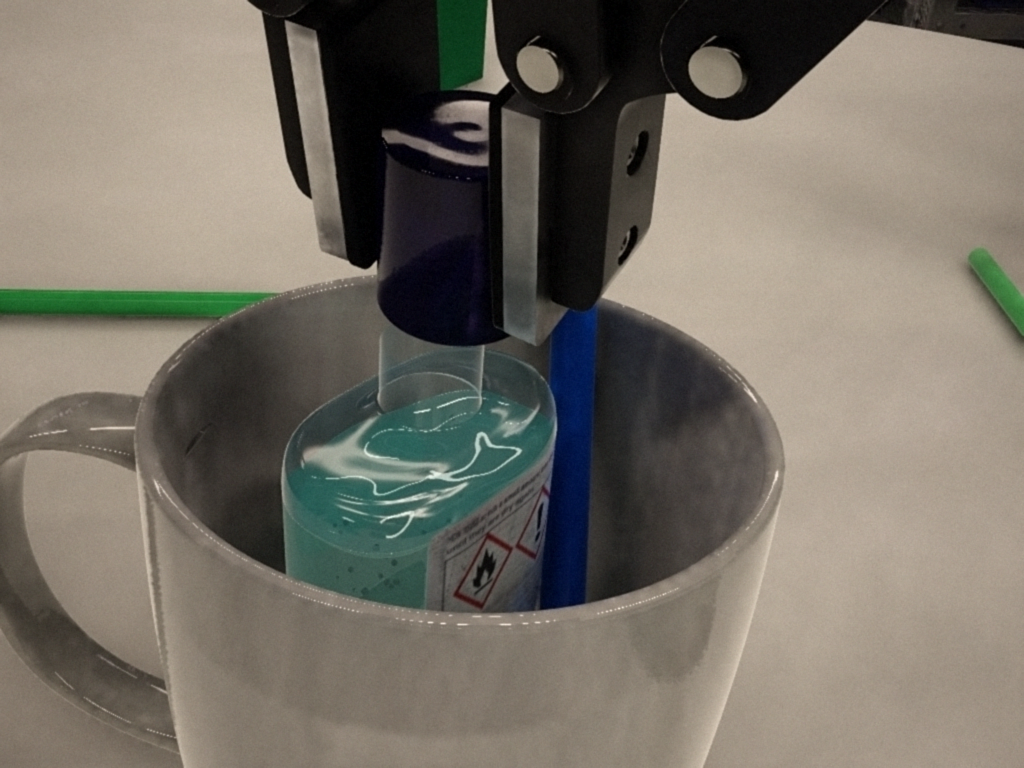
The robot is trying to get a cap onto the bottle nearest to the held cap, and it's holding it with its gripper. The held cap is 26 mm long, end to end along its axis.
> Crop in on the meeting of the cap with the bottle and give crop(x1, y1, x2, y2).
crop(240, 40, 740, 540)
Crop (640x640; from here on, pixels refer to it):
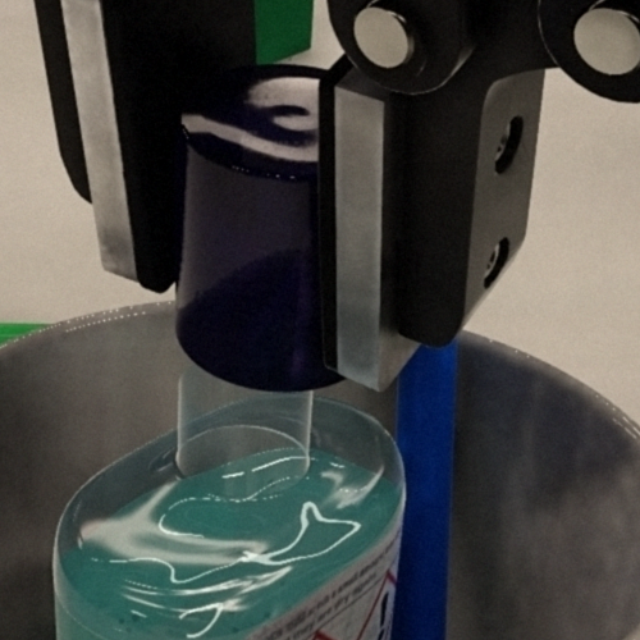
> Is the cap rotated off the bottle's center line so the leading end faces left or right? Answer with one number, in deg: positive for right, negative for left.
0
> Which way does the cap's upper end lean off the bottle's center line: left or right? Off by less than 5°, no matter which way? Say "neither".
neither
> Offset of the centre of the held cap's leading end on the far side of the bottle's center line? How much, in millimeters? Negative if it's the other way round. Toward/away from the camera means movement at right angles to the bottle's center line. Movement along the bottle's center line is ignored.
-0.7
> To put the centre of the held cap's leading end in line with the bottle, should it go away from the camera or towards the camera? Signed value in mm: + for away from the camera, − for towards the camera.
0.7
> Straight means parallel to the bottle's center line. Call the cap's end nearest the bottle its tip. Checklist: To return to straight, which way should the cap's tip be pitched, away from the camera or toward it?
The tip should be pitched 9° toward the camera.
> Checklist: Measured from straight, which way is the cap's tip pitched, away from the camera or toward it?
The tip is pitched 9° away from the camera.
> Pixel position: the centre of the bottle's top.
(241, 458)
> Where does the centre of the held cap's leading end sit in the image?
(277, 329)
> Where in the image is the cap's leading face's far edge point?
(279, 271)
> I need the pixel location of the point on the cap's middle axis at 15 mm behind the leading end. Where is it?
(285, 213)
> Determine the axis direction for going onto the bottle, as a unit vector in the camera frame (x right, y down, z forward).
[-0.07, 0.85, 0.52]
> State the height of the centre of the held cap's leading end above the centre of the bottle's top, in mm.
17.3
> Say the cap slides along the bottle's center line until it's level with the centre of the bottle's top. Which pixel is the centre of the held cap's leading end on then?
(269, 463)
